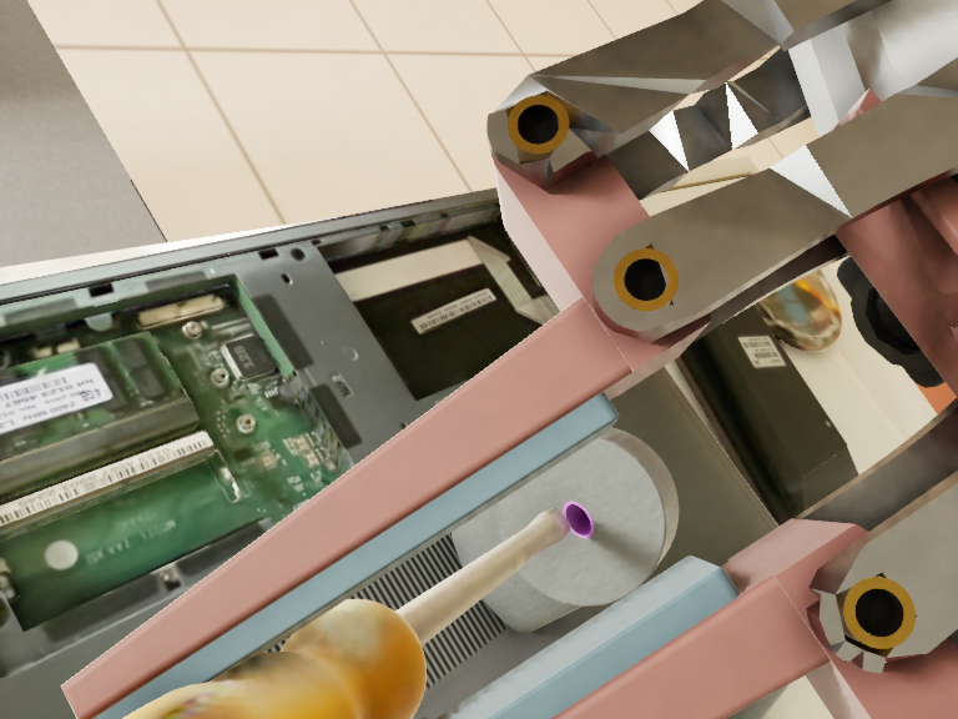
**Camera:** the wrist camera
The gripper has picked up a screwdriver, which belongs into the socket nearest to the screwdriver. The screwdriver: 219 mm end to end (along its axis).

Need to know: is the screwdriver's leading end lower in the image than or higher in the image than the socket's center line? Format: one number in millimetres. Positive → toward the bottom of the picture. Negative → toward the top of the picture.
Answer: -0.9

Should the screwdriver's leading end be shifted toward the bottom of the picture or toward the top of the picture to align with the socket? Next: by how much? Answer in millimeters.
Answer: Down, 0.9 mm

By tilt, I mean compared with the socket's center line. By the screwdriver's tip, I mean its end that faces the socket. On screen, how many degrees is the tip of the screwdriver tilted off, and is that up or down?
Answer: 2°, down

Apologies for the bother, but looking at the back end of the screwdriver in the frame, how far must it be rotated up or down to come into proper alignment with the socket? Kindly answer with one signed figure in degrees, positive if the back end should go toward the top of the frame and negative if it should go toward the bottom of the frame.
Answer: -2°

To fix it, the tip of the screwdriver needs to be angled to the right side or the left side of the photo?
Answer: It needs to be angled to the right side.

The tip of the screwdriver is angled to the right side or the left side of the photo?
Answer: It is angled to the left side.
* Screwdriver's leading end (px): [563, 518]
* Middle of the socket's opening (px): [578, 519]
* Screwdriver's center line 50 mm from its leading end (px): [517, 553]
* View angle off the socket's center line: 18°
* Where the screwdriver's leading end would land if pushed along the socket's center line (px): [566, 515]
